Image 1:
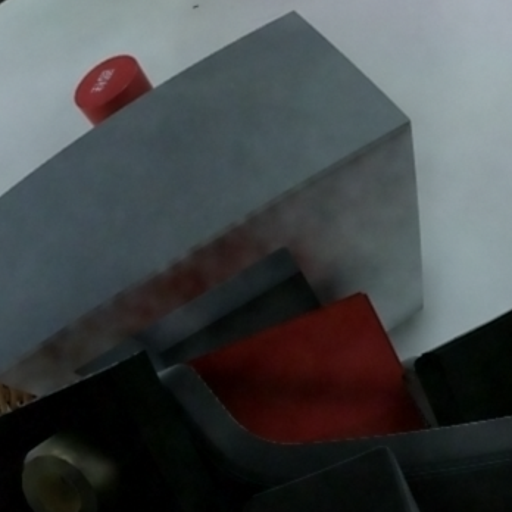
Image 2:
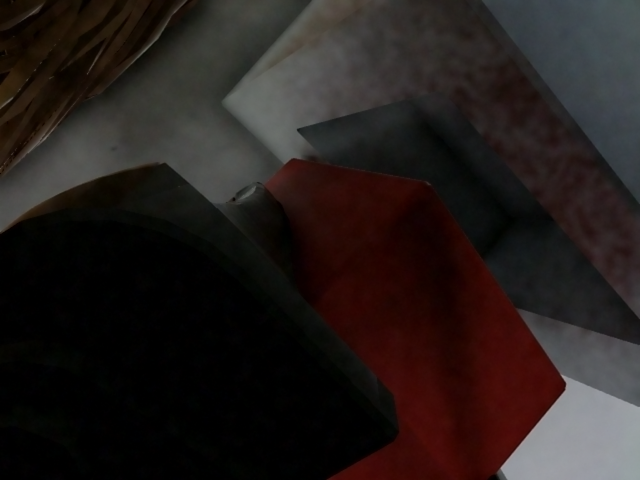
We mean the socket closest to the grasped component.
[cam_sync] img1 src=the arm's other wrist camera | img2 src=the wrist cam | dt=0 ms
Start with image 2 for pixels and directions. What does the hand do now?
Tilt the grasped component's rear end 5° right, pivoting on its leading end. Turn it 7° counterclockwise, as seen from its rear end. Shift the grasped component 1 mm right and 17 mm to the near side. Then guide it straight in.
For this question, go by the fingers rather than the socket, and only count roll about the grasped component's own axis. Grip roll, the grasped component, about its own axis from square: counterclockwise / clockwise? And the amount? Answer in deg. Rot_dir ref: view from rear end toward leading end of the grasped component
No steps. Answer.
7° clockwise
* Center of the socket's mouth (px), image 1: (221, 349)
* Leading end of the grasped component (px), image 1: (276, 363)
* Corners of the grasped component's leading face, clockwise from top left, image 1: (151, 373), (364, 287), (364, 354), (215, 414)
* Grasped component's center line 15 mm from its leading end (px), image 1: (297, 416)
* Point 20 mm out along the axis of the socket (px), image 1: (256, 424)
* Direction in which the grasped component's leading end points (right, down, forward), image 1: [-0.35, -0.80, 0.49]
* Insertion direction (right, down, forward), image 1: [-0.43, -0.75, 0.51]
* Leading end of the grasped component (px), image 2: (418, 259)
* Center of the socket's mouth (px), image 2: (452, 223)
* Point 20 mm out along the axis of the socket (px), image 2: (378, 319)
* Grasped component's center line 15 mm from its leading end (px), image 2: (365, 315)
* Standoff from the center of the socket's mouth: 4 mm
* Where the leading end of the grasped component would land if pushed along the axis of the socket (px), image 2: (430, 243)
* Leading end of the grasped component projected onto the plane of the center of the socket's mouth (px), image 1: (270, 351)
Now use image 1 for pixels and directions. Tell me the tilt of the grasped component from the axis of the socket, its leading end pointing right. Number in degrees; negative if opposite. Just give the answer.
5
